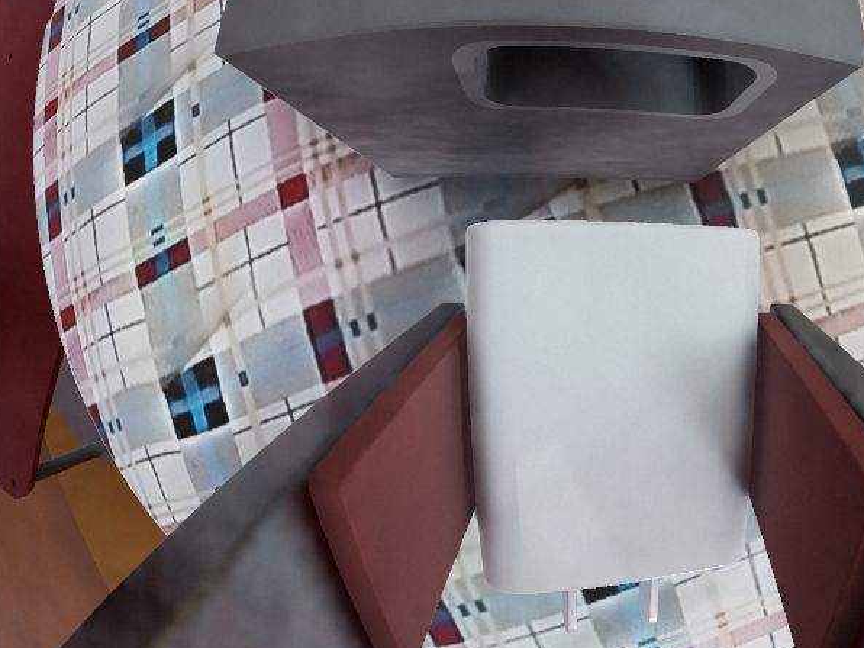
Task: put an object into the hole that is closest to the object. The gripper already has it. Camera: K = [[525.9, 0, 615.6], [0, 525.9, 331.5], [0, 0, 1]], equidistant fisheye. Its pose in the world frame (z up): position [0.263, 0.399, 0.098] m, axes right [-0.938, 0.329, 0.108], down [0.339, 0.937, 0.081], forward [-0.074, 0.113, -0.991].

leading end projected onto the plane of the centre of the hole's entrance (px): (612, 76)

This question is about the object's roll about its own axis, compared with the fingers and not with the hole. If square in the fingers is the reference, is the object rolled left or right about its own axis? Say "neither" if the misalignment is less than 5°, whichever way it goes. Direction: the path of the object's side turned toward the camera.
right

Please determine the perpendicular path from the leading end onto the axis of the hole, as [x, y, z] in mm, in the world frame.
[-0.2, 0.1, -2.4]
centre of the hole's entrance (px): (612, 83)

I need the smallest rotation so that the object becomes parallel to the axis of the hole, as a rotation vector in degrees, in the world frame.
[1, 0, -1]

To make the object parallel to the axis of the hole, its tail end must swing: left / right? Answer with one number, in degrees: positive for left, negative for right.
+1
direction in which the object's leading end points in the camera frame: [0.00, -1.00, -0.09]
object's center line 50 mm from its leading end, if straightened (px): (604, 573)

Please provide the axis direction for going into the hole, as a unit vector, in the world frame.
[-0.35, -0.94, 0.00]

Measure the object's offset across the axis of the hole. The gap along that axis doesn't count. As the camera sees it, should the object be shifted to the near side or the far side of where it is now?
the far side

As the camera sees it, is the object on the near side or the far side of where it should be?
the near side
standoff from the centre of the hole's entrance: 22.1 mm

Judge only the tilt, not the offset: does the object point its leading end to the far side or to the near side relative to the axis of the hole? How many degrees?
near side, 1°

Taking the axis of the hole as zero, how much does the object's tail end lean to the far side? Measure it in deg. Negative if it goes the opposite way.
+1
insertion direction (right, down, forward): [0.02, -1.00, -0.08]
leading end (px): (609, 230)

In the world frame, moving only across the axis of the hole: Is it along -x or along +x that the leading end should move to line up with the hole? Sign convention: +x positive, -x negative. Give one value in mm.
-0.2

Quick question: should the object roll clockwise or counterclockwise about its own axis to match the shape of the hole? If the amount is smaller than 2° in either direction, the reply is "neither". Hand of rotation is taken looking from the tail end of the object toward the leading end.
counterclockwise
